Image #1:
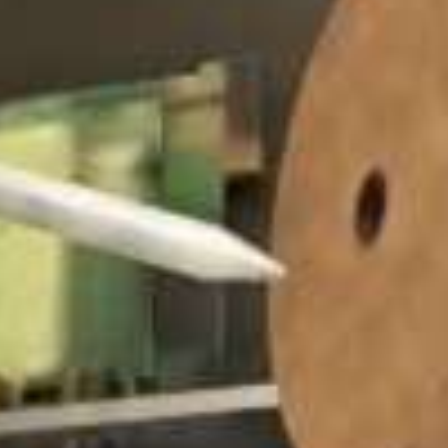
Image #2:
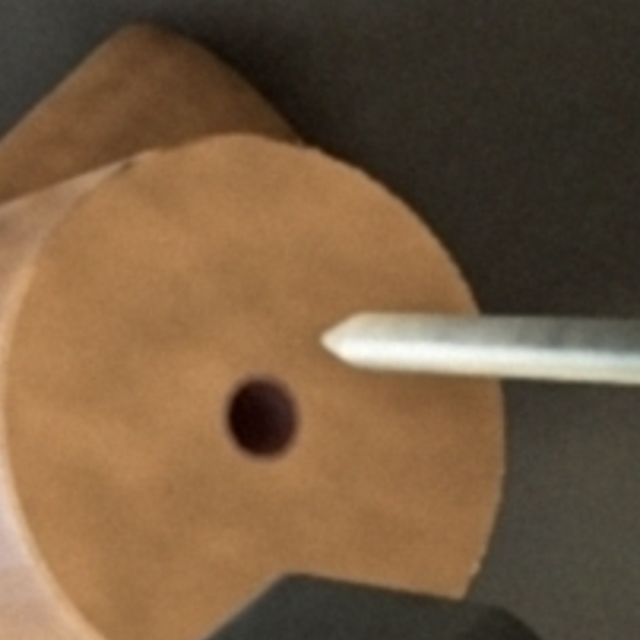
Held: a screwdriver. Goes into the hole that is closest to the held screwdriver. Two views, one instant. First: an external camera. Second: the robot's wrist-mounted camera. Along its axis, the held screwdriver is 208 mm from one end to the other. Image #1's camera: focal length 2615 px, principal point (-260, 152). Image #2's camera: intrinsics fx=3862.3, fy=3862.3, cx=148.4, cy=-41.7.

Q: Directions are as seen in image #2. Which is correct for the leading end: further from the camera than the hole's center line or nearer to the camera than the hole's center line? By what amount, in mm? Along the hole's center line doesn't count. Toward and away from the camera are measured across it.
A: Further, 3.8 mm

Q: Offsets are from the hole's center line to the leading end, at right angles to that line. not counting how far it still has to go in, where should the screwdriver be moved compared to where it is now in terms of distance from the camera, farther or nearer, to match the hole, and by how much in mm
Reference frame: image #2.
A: nearer, 3.8 mm

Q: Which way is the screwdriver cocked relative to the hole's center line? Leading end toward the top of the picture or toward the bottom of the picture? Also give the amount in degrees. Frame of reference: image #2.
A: Up, 7.6°

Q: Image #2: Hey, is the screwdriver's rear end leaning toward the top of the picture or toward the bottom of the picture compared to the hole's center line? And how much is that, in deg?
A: Down, 7.6°

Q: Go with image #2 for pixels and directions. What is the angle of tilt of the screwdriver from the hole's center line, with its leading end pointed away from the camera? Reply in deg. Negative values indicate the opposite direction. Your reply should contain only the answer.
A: +2.9
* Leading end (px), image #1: (284, 273)
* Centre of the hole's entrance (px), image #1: (370, 208)
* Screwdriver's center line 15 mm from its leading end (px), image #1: (99, 219)
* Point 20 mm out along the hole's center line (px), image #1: (118, 171)
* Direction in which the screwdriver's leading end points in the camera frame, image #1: [0.95, 0.28, 0.11]
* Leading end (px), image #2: (327, 339)
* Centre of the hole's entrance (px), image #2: (261, 418)
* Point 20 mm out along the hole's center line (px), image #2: (395, 389)
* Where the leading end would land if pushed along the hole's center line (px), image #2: (291, 348)
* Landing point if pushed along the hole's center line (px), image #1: (354, 284)
